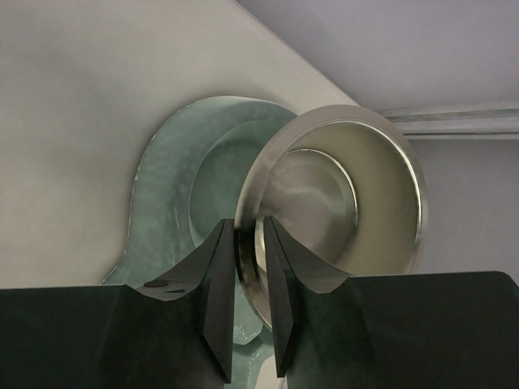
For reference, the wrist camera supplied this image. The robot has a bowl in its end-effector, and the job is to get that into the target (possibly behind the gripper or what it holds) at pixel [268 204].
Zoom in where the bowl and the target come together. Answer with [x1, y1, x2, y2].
[110, 60, 420, 370]
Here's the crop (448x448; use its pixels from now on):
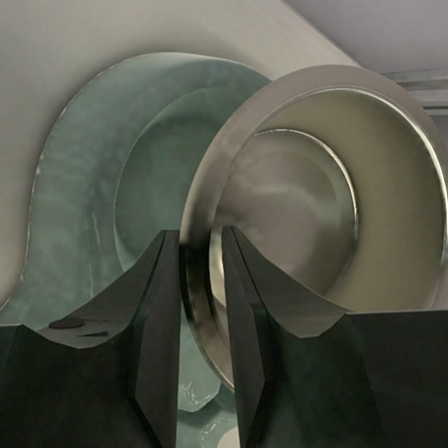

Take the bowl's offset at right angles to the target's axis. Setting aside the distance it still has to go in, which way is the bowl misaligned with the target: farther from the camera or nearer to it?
Farther

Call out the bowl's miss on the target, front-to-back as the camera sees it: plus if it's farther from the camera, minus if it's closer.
+9.6 mm

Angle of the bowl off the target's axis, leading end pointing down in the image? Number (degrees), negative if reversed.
2

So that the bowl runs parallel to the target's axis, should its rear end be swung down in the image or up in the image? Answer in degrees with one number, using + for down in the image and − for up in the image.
2

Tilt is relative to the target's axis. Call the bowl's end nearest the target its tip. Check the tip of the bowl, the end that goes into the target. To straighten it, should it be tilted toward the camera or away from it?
Toward the camera

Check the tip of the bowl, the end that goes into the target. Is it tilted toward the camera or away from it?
Away from it
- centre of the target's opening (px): (228, 209)
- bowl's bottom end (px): (281, 228)
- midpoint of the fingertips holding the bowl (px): (199, 220)
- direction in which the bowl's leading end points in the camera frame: [-0.43, -0.07, 0.90]
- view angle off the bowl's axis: 35 deg
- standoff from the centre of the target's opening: 29.9 mm
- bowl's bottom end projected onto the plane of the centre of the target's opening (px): (240, 216)
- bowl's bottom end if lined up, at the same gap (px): (268, 221)
